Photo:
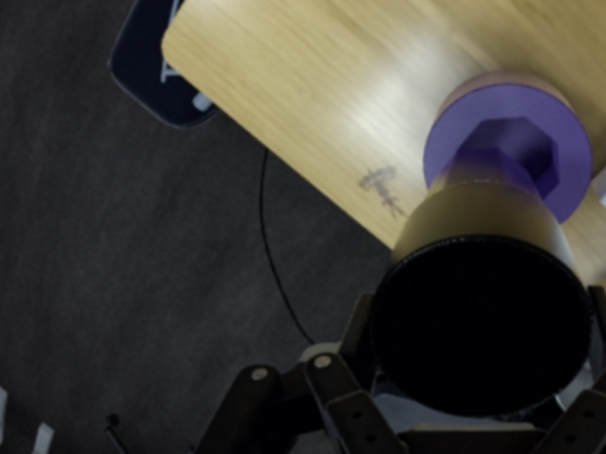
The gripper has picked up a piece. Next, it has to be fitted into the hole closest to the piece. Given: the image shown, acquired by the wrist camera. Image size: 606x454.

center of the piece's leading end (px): (482, 192)
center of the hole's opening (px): (508, 167)
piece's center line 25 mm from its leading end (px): (482, 211)
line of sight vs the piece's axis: 22°
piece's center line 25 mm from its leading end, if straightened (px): (481, 211)
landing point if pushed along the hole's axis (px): (482, 172)
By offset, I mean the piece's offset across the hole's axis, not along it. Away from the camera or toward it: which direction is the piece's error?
Away from the camera.
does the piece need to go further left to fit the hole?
no
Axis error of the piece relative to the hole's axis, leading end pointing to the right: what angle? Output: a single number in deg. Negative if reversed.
-1
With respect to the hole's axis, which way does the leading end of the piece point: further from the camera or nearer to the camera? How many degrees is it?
1° further
